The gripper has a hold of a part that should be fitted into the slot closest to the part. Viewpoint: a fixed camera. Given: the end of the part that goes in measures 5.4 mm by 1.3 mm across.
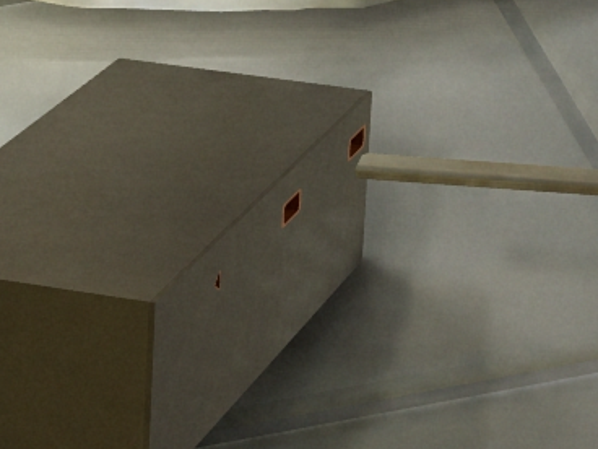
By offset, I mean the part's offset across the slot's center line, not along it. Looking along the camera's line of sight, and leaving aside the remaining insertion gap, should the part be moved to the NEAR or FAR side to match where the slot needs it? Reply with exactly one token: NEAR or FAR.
FAR
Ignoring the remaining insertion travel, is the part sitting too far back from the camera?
No.
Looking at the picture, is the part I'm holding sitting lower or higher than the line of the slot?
higher
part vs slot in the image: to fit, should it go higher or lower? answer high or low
low
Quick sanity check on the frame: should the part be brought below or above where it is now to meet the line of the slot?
Below
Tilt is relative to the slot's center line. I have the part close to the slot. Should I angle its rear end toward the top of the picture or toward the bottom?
Bottom
